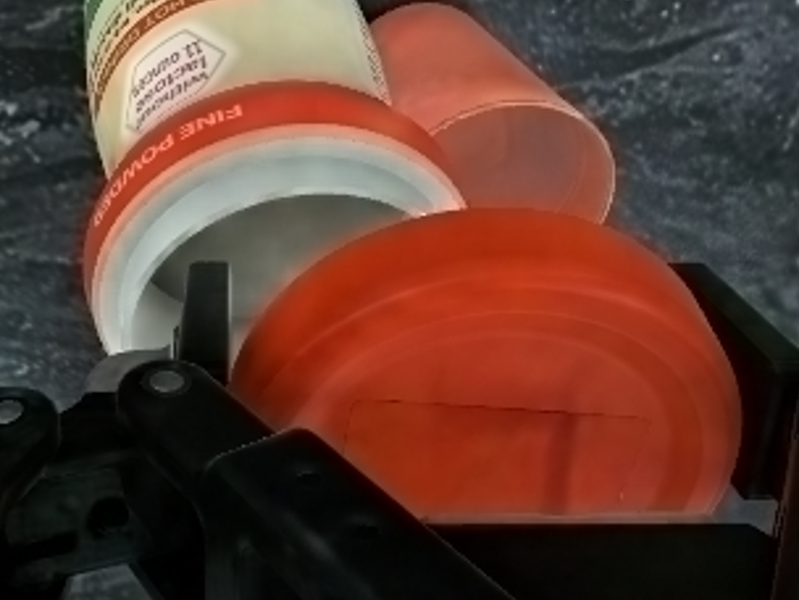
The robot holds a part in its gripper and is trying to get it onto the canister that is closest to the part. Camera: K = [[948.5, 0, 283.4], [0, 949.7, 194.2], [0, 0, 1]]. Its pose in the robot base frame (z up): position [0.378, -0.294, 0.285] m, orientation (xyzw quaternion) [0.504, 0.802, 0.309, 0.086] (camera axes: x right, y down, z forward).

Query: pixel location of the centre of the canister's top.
(299, 329)
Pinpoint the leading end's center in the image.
(466, 410)
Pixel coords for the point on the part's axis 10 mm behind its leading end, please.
(479, 460)
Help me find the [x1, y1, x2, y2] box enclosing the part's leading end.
[225, 203, 711, 569]
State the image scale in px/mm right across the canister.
5.5
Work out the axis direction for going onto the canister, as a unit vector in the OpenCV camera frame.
[-0.17, -0.58, 0.79]
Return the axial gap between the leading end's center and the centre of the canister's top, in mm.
30.6 mm
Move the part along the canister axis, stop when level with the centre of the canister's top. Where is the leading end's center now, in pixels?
(410, 280)
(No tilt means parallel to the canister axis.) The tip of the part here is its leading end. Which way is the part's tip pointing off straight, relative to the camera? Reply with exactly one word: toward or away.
away
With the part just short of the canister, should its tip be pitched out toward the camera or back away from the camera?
Out toward the camera
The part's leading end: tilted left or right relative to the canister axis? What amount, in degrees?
Right, 7°
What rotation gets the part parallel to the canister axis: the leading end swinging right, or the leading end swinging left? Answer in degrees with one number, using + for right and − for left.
-7
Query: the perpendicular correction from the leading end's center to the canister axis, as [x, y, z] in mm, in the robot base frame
[17.5, -13.3, 0.0]
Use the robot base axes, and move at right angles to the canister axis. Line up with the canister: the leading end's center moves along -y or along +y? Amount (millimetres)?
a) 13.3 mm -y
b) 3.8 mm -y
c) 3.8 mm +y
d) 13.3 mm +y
a
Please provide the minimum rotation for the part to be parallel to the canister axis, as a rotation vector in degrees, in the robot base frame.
[-10, 0, 0]
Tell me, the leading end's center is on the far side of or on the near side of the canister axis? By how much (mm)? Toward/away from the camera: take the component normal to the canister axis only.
Near side, 2.8 mm
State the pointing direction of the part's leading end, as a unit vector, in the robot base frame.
[0.01, 0.17, -0.99]
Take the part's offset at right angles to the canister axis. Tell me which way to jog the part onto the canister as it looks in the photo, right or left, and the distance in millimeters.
Left, 21.8 millimeters
